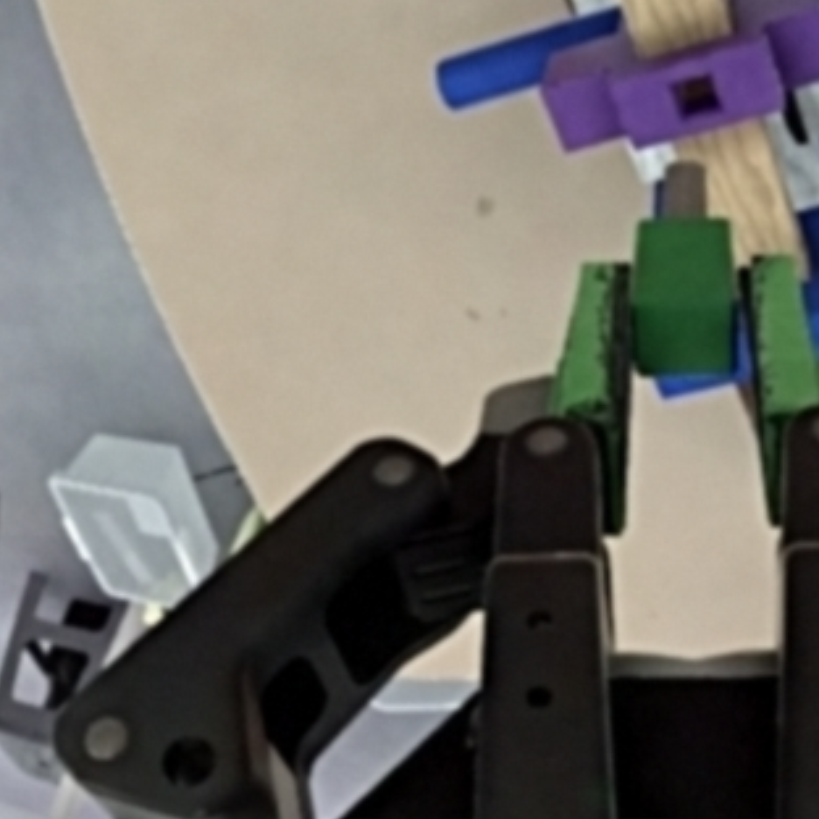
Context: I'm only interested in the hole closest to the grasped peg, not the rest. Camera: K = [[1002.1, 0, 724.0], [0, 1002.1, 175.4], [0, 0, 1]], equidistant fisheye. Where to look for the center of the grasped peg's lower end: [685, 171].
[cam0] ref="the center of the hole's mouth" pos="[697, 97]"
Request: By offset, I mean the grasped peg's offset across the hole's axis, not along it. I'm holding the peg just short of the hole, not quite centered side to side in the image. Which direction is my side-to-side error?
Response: Leftward.

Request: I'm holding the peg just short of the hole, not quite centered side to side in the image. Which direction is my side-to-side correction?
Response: Rightward.

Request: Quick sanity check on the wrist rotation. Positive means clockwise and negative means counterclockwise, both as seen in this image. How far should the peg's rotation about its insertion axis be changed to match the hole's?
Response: -16°

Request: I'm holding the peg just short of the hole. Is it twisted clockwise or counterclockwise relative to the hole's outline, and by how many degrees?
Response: Clockwise, 16 degrees.

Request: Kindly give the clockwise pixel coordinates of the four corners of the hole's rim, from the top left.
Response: [670, 84], [710, 73], [723, 109], [683, 120]

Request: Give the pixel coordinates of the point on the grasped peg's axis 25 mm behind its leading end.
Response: [685, 243]

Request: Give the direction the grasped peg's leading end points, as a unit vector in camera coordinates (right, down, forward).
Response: [-0.03, -0.50, 0.87]

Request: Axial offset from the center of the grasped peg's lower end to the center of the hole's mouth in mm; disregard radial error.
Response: 33.4 mm

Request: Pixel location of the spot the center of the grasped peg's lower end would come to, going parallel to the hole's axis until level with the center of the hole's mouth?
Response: [687, 96]

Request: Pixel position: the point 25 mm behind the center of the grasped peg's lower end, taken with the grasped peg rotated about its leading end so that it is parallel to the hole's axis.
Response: [684, 243]

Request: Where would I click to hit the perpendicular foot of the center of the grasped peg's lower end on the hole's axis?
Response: [696, 171]
